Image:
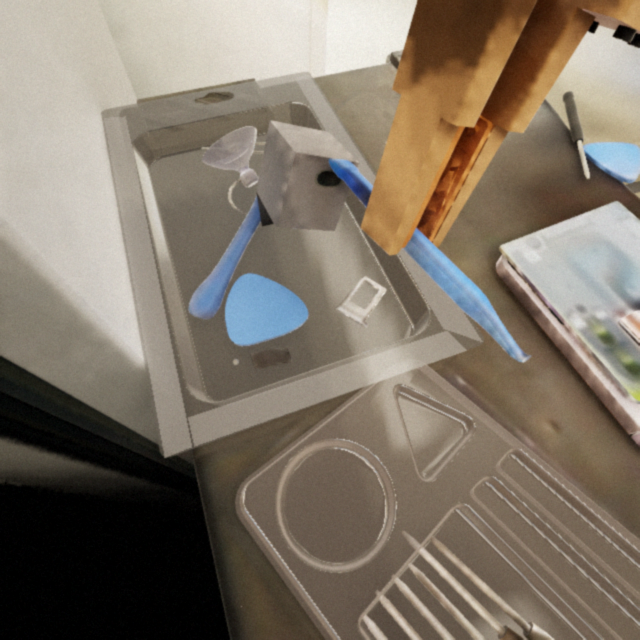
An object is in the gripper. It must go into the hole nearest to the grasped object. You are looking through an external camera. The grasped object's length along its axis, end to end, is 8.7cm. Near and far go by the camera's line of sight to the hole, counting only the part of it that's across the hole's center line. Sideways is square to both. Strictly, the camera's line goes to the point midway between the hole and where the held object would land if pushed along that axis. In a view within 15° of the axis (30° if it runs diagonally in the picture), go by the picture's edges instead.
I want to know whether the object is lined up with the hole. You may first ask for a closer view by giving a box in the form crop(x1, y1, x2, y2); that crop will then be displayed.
crop(300, 100, 400, 200)
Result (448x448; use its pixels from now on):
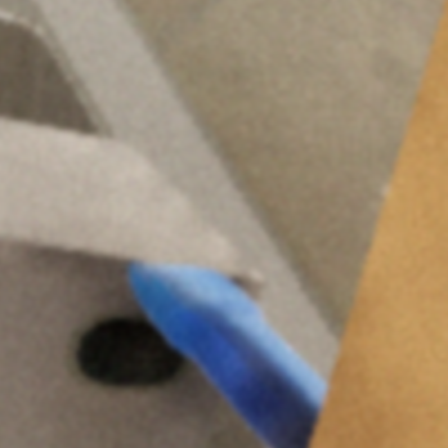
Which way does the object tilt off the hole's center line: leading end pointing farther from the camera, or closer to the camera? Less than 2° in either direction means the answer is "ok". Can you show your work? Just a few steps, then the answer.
If it were straight, the object would be seen about 34° from end-on
It's seen about 47° from end-on
Its back end leans 47 - 34 = 13° farther from the camera, so its leading end points closer to the camera
So: Closer
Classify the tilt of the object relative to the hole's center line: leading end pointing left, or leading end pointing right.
Left
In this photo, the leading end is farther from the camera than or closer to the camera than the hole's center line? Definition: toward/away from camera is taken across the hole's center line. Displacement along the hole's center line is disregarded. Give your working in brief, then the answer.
Leading end at (163, 270), hole at (132, 353)
Gap along the axis ≈ 2.1 mm
Pushed straight in, it lands at (153, 258)
Its miss has a component of 51.8 px closer to the camera
Scale that way ≈ 11.0 px/mm
Offset = 51.8 / 11.0 = 4.7 mm
So: Closer
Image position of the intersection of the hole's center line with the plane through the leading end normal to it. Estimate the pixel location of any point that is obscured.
(141, 365)
